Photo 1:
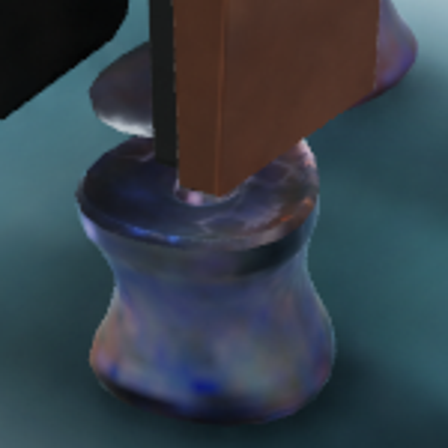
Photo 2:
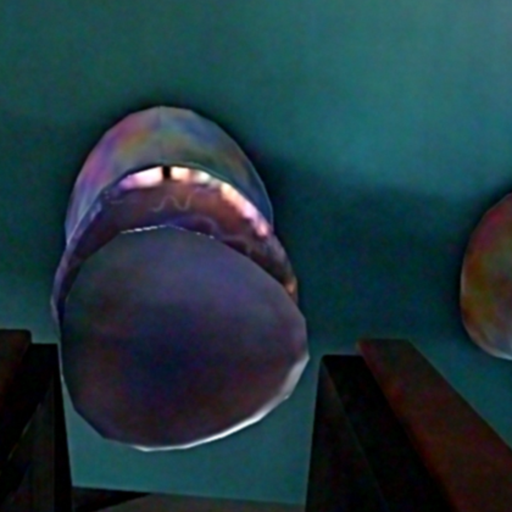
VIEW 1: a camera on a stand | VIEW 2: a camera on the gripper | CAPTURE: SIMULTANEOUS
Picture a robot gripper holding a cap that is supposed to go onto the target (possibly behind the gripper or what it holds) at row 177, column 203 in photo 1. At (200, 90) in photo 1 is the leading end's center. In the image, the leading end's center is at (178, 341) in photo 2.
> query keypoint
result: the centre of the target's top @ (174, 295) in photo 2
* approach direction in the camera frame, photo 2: [-0.08, -0.45, 0.89]
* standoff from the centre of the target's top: 9.3 mm
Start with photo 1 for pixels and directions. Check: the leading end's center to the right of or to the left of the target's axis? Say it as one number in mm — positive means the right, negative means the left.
0.4
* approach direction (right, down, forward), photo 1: [0.02, 0.82, 0.58]
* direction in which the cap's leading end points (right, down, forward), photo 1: [0.02, 0.85, 0.53]
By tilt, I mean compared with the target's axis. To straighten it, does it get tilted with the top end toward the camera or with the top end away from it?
Top toward
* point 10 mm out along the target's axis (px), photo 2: (178, 352)
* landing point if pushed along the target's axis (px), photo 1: (207, 173)
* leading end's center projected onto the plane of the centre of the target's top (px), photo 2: (174, 288)
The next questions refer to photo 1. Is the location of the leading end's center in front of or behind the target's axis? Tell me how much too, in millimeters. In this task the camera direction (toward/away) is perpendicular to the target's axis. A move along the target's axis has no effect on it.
behind, 0.5 mm
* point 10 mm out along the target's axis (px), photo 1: (195, 87)
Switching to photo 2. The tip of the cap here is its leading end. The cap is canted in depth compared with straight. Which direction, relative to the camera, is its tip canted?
Away from the camera
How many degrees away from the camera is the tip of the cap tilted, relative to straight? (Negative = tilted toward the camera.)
3°
